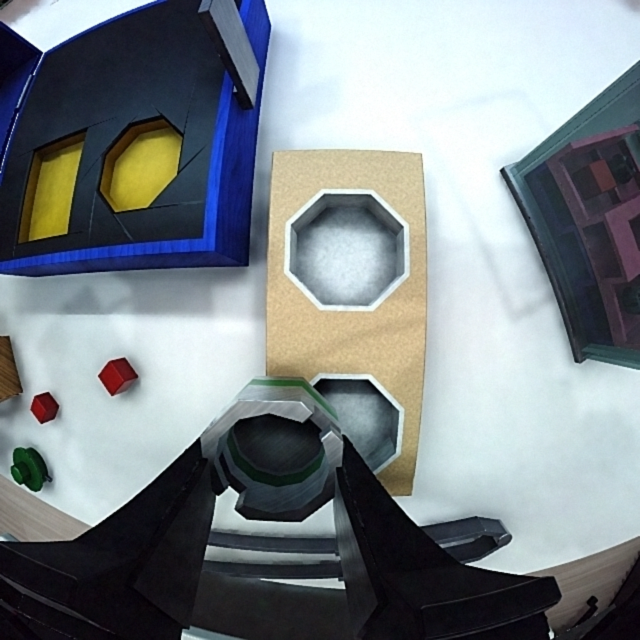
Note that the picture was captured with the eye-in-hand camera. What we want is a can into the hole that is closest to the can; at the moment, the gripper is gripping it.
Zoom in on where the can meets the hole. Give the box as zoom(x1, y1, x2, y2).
zoom(40, 250, 430, 640)
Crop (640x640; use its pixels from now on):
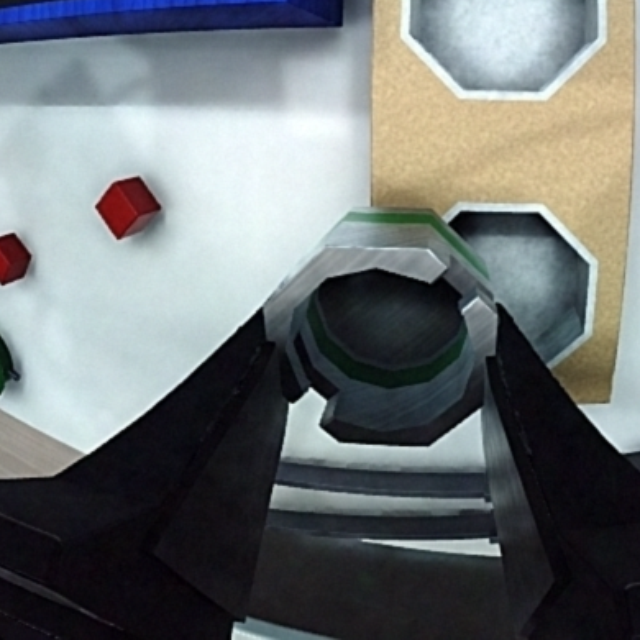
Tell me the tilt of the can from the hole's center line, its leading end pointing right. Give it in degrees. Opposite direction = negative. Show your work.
Leading end at [393, 294]
30 mm back along its center line: [378, 356]
If it were straight, that would be at [363, 352]
The difference has a component of 16.2 px right
At about 5.65 px/mm, that's 16.2 / 5.65 = 2.9 mm
Its rear end leans asin(2.9 / 30) = 6° that way, so its leading end points left
Answer: -6
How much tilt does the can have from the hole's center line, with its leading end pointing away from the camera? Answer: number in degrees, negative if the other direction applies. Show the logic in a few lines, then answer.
Leading end at [393, 294]
30 mm back along its center line: [378, 356]
If it were straight, that would be at [363, 352]
The difference has a component of 0.0 px toward the camera
At about 4.75 px/mm, that's 0.0 / 4.75 = 0.0 mm
Its rear end leans asin(0.0 / 30) = 0° that way
Answer: 0
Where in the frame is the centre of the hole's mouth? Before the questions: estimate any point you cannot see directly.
[497, 299]
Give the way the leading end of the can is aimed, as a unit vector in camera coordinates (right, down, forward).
[-0.03, -0.05, 1.00]
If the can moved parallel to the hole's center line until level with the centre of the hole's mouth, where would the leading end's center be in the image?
[398, 284]
